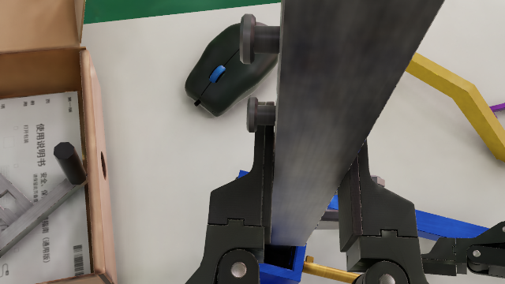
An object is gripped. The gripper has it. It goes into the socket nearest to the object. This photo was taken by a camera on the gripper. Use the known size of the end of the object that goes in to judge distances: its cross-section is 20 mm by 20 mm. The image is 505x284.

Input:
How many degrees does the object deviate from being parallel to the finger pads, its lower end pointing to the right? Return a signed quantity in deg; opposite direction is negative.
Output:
0

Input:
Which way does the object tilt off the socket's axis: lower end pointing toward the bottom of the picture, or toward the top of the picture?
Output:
up

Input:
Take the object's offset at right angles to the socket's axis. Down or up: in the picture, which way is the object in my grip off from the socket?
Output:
up

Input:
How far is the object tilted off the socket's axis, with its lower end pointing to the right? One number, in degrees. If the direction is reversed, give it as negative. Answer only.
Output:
8

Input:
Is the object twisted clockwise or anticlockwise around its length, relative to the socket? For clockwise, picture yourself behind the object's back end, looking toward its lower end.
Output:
anticlockwise

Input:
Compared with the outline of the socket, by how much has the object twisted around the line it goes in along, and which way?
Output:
Anticlockwise, 10°.
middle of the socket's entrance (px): (278, 248)
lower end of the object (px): (287, 227)
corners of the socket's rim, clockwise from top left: (264, 226), (299, 235), (292, 270), (257, 261)
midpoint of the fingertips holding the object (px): (307, 117)
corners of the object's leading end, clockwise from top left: (270, 208), (305, 210), (305, 246), (268, 244)
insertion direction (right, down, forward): [-0.12, 0.47, 0.88]
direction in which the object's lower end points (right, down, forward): [0.02, 0.35, 0.94]
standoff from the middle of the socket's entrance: 21.9 mm
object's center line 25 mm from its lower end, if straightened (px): (296, 212)
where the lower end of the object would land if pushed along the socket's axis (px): (280, 238)
